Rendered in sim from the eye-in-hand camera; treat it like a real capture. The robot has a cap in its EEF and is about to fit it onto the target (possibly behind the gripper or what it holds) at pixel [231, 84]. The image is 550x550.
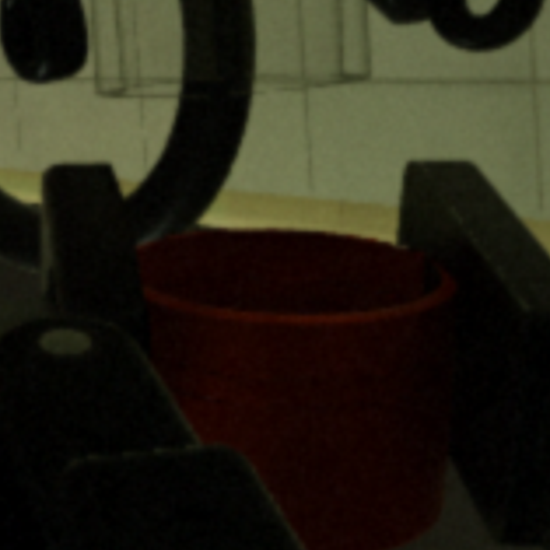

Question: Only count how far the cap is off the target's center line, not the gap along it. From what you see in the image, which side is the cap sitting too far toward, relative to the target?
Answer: The right

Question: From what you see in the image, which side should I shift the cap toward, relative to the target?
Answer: The left

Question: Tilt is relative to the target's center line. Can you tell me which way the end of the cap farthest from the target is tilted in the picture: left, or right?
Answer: Left

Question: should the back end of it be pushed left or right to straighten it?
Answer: right

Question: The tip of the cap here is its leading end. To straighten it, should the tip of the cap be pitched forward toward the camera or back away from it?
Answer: The tip should be pitched back away from the camera.

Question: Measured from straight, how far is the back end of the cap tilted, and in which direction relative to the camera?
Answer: 5.5°, away from the camera
